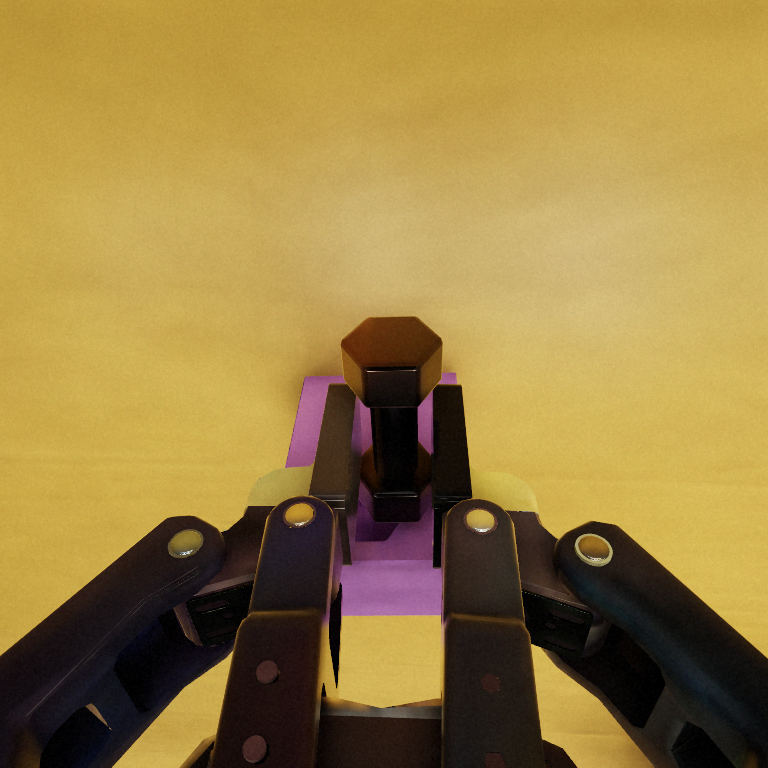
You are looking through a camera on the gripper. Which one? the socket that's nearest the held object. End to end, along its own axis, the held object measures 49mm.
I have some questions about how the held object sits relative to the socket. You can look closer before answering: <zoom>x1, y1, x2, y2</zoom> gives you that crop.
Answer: <zoom>200, 260, 530, 590</zoom>
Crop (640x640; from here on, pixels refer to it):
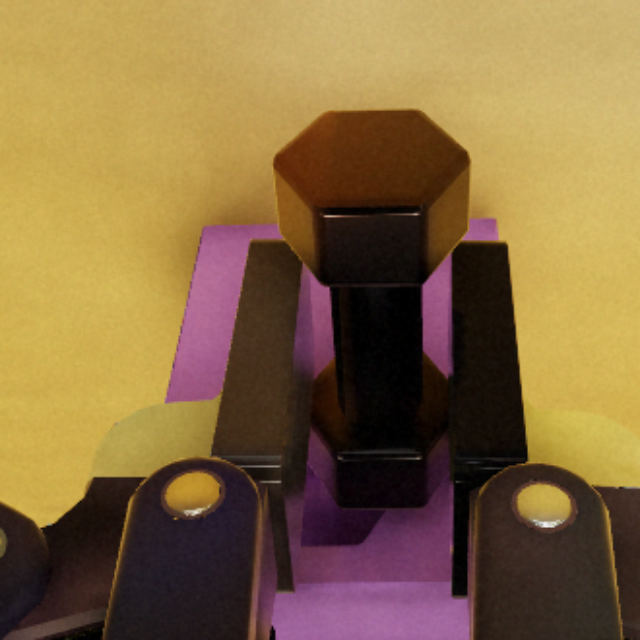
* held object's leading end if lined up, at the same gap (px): [311, 462]
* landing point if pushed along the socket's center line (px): [382, 465]
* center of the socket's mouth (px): [311, 469]
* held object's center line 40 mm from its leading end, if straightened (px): [366, 221]
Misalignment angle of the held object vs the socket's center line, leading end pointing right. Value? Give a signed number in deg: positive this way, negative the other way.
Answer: -1.1
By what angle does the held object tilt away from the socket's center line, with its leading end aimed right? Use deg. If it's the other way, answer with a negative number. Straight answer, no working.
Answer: -1.1
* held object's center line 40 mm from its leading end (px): [373, 221]
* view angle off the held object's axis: 40.7°
